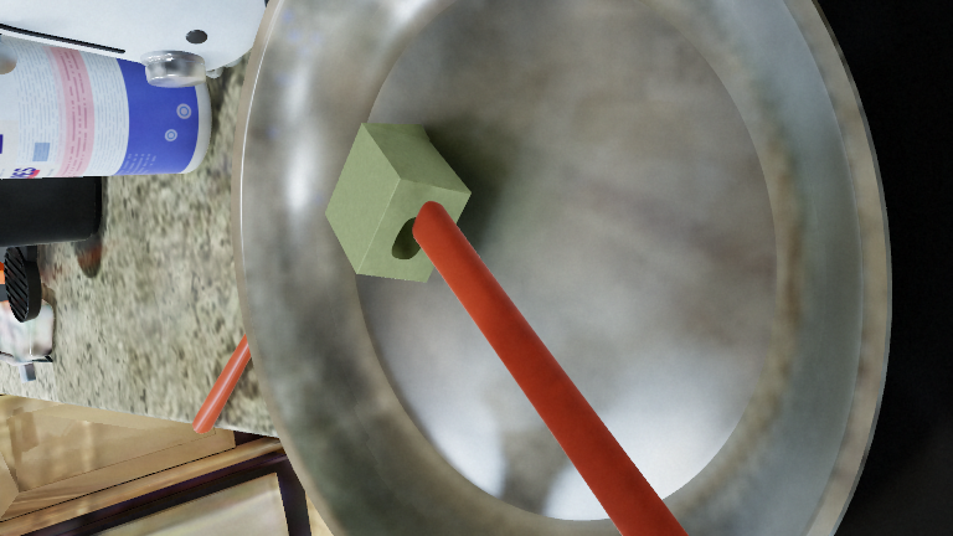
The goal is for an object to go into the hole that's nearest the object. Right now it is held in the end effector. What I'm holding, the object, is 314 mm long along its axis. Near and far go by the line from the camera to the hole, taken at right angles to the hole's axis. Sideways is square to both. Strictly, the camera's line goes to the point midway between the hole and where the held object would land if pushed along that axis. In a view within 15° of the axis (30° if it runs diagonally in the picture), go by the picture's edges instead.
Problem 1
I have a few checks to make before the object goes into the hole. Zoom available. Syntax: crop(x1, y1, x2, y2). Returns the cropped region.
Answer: crop(290, 60, 520, 290)
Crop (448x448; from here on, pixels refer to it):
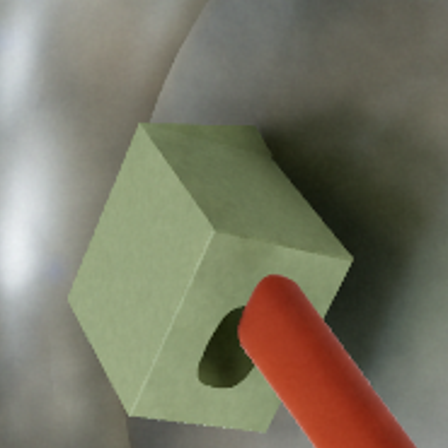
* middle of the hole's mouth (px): (235, 348)
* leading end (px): (258, 299)
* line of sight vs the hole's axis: 42°
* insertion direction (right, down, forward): [-0.42, -0.59, 0.69]
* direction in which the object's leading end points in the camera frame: [-0.42, -0.57, 0.71]
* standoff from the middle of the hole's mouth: 14.4 mm
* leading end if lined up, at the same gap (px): (260, 387)
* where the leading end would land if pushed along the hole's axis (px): (231, 261)

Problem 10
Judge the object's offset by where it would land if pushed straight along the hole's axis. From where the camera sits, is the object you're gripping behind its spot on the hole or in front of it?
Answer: In front

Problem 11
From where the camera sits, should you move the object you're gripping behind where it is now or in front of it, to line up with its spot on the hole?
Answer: Behind
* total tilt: 1°
